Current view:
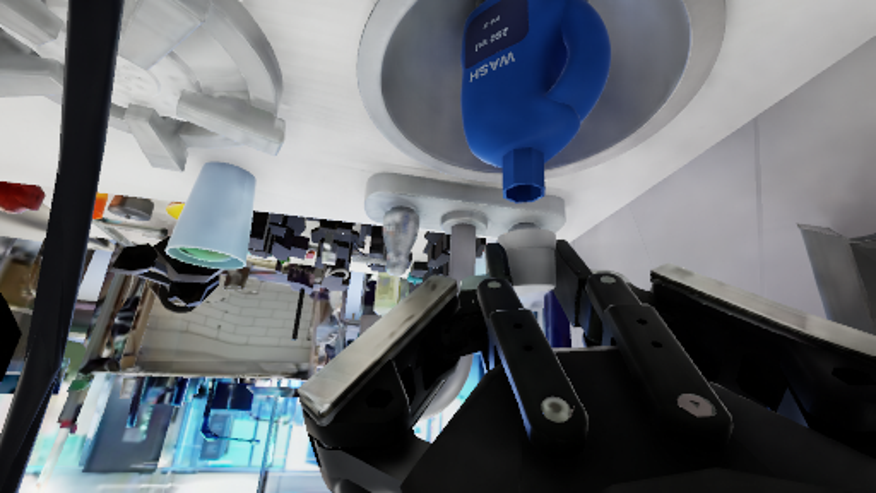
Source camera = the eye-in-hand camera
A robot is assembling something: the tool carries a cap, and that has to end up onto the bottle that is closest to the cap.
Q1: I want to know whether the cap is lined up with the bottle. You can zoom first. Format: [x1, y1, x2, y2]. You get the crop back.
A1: [460, 150, 640, 330]
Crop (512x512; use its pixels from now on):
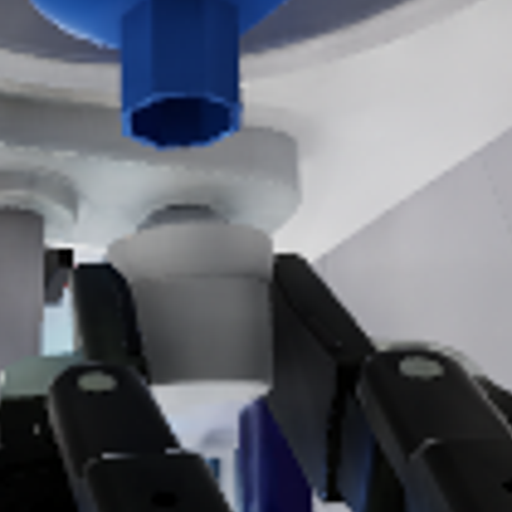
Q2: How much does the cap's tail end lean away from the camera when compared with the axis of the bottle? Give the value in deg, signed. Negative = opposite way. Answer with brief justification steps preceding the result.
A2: If it were straight, the cap would be seen about 68° from end-on
It's seen about 73° from end-on
Its tail end leans 73 - 68 = 5° away from the camera, so its leading end points towards the camera
So: +5
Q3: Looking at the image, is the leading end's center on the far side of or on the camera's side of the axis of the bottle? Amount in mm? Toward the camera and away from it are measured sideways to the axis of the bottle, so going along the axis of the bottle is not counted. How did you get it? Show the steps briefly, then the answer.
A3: Leading end at (186, 247), bottle at (181, 122)
Gap along the axis ≈ 21.6 mm
Pushed straight on, it lands at (182, 123)
Its miss has a component of 0.9 px away from the camera
Scale that way ≈ 2.98 px/mm
Offset = 0.9 / 2.98 = 0.3 mm
So: Far side, 0.3 mm
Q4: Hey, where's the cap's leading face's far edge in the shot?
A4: (187, 269)
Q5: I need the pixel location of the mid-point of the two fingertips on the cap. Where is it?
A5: (182, 310)
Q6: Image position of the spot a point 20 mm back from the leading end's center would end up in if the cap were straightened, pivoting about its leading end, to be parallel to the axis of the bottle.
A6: (191, 372)
